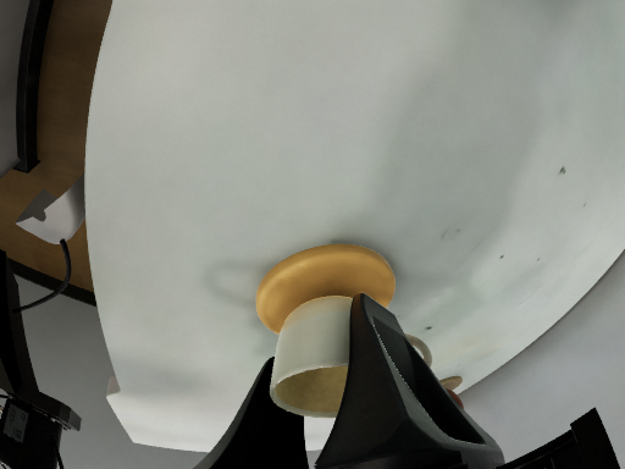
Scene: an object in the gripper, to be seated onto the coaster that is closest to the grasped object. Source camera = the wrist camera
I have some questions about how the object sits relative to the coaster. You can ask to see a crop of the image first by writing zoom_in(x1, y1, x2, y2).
zoom_in(160, 179, 450, 469)
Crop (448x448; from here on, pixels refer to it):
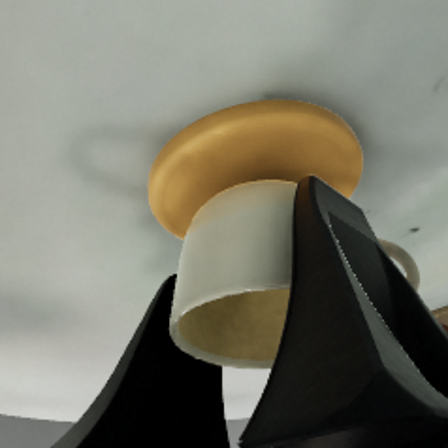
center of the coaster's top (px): (259, 193)
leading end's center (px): (265, 224)
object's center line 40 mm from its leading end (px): (271, 336)
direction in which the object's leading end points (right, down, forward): [0.00, -0.55, 0.84]
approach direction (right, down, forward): [-0.16, -0.64, 0.75]
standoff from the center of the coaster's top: 10.3 mm
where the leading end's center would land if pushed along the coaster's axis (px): (259, 199)
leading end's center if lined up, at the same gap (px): (266, 219)
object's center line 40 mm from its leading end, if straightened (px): (294, 340)
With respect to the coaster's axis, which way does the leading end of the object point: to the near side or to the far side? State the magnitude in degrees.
far side, 9°
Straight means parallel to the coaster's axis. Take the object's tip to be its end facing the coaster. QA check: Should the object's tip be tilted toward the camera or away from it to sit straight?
The tip should be tilted 9° toward the camera.
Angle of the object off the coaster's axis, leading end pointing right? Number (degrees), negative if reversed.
8
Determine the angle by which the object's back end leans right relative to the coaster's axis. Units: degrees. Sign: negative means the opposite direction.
-8
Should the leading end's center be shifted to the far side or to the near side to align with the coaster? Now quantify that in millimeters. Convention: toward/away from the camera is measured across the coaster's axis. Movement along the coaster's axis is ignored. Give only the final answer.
near side, 3.3 mm
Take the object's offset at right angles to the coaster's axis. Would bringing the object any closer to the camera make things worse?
No
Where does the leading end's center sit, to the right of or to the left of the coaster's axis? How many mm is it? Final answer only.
left, 0.5 mm
